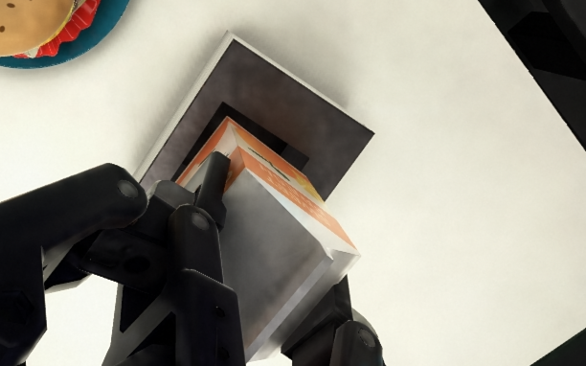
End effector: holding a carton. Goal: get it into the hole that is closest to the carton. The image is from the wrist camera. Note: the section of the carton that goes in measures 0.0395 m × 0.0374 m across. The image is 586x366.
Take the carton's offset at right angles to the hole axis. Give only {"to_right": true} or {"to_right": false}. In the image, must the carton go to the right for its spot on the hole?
{"to_right": true}
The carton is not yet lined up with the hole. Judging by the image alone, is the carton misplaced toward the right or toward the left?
Toward the left
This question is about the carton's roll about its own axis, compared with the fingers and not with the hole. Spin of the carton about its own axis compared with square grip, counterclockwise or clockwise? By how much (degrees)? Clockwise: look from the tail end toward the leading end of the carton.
Clockwise, 1 degree
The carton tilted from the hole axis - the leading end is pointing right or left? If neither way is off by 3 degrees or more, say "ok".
ok
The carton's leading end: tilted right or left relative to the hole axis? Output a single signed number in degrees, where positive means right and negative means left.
-2
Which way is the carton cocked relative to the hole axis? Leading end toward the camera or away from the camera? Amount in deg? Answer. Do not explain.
Away, 2 degrees
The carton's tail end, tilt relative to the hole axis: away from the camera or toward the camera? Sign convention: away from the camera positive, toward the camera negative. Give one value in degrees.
-2
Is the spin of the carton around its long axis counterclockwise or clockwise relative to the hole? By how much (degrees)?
Clockwise, 5 degrees
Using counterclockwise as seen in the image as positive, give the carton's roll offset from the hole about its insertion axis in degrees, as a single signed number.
-5
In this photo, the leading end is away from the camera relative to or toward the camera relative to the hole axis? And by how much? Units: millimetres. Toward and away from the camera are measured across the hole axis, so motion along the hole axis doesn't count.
Away, 3.4 mm
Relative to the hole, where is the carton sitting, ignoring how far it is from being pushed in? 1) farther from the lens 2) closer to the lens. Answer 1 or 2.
1
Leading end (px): (237, 183)
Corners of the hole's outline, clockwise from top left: (222, 101), (310, 158), (254, 236), (167, 184)
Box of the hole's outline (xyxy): [167, 101, 310, 236]
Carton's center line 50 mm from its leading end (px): (251, 229)
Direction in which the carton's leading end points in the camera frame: [-0.06, -0.22, 0.97]
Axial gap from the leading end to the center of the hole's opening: 4.5 mm
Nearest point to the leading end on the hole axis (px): (239, 174)
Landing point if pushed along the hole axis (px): (236, 180)
